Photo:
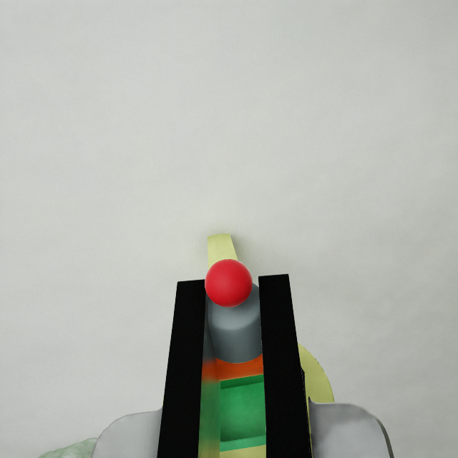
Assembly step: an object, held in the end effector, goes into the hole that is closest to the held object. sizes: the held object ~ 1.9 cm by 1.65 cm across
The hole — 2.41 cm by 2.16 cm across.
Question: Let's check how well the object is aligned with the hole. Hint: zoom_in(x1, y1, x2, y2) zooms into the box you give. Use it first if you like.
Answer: zoom_in(120, 178, 400, 458)
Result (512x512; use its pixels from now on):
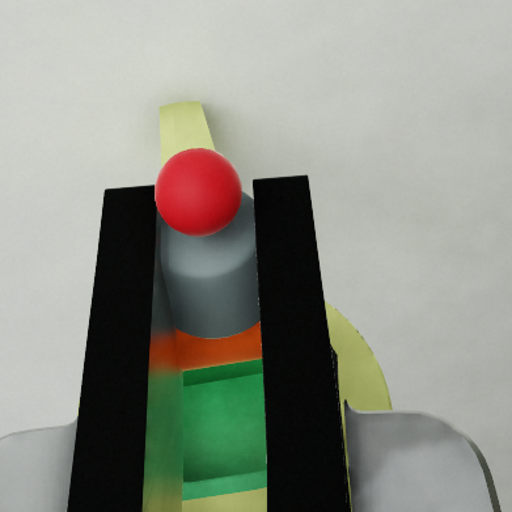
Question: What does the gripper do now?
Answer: Tilt the object's tail end 3° right, pivoting on its leading end. Twist it 2° counterclockwise, as seen from its tail end. Then guide it straight in.
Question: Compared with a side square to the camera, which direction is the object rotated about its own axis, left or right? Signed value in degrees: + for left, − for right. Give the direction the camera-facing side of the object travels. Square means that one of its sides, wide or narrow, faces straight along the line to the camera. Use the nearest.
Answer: +3
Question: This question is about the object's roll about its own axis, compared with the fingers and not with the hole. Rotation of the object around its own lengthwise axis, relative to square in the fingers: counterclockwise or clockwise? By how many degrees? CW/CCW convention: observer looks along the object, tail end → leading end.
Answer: 6° counterclockwise
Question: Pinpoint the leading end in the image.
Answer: [223, 317]
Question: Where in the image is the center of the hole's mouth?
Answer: [232, 403]
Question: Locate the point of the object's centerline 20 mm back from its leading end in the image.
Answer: [204, 224]
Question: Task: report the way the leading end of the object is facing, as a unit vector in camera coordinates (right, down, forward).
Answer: [0.13, 0.75, 0.65]
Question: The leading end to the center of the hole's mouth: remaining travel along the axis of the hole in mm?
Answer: 23.9 mm
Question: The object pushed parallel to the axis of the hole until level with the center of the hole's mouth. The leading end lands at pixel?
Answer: [231, 400]
